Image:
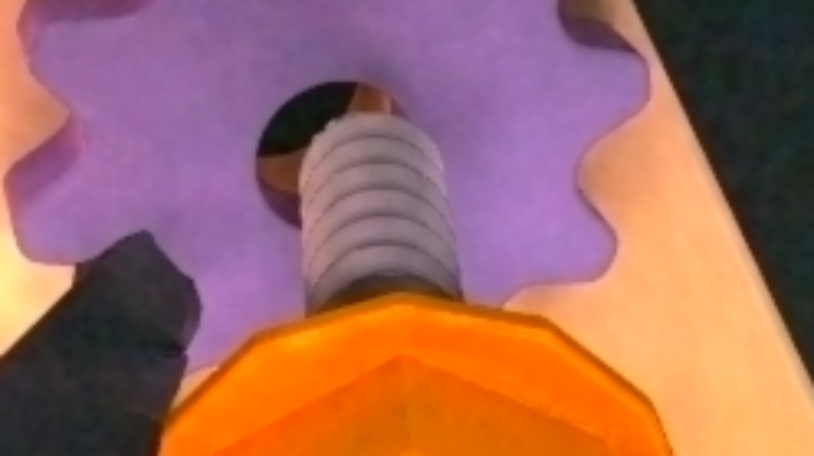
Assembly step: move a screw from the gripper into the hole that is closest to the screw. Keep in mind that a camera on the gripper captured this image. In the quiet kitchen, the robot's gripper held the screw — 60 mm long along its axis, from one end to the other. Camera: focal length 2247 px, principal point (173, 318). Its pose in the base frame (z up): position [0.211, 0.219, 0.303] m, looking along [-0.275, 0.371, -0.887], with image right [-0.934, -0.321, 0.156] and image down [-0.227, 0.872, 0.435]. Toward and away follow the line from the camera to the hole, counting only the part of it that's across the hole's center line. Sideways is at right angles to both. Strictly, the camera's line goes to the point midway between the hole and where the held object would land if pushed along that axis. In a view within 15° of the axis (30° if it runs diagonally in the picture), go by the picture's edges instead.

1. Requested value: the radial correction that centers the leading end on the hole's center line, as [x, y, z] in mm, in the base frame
[1.5, 1.4, 0.0]
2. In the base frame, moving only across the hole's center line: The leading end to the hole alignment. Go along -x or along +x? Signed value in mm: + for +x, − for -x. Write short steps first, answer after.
Move right ≈ -2.0 mm, along [-0.65, -0.76, 0.00]
Move farther from the camera ≈ -0.2 mm, along [-0.76, 0.65, 0.00]
x: -2.0 × -0.65 + -0.2 × -0.76 = 1.5 mm
Answer: 1.5
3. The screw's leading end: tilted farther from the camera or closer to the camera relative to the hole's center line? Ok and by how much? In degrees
0°
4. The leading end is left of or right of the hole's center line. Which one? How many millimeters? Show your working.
Leading end at (371, 168), hole at (336, 159)
Gap along the axis ≈ 4.4 mm
Pushed straight in, it lands at (359, 148)
Its miss has a component of 24.7 px right
Scale that way ≈ 12.28 px/mm
Offset = 24.7 / 12.28 = 2.0 mm
Answer: Right, 2.0 mm
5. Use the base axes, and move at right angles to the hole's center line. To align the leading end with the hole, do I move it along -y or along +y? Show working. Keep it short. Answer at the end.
Move right ≈ -2.0 mm, along [-0.65, -0.76, 0.00]
Move farther from the camera ≈ -0.2 mm, along [-0.76, 0.65, 0.00]
y: -2.0 × -0.76 + -0.2 × 0.65 = 1.4 mm
Answer: +y
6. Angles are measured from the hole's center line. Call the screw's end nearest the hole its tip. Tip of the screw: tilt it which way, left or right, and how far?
12° to the left
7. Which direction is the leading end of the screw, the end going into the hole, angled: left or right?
right
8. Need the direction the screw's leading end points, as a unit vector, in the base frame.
[-0.14, -0.16, -0.98]
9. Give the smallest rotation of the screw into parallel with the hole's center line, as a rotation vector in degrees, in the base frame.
[9, -8, 0]
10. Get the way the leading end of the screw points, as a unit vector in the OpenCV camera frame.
[0.03, -0.54, 0.84]
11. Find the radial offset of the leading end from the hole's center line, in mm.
2.0 mm
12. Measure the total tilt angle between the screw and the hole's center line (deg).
12°
